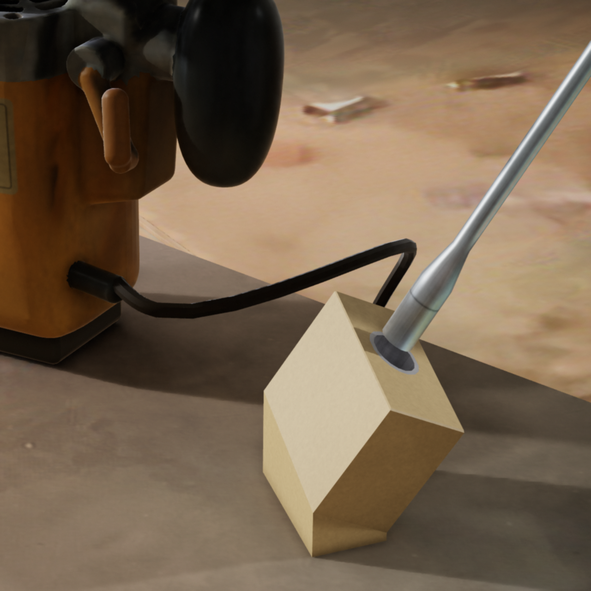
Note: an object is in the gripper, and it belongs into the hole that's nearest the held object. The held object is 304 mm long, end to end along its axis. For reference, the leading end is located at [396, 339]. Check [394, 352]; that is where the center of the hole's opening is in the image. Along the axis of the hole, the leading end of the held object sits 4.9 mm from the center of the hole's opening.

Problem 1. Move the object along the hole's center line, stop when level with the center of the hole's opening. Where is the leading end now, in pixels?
[390, 349]

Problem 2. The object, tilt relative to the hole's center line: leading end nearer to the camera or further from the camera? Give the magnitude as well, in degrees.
3° nearer

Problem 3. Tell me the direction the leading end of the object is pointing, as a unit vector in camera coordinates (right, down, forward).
[-0.50, 0.79, 0.37]

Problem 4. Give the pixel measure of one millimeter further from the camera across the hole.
1.1

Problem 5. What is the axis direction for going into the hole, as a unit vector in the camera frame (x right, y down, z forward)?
[-0.52, 0.74, 0.43]

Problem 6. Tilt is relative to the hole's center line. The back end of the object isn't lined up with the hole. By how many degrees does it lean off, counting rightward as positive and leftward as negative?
-3°

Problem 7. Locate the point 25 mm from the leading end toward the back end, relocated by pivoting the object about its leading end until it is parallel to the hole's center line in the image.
[431, 293]
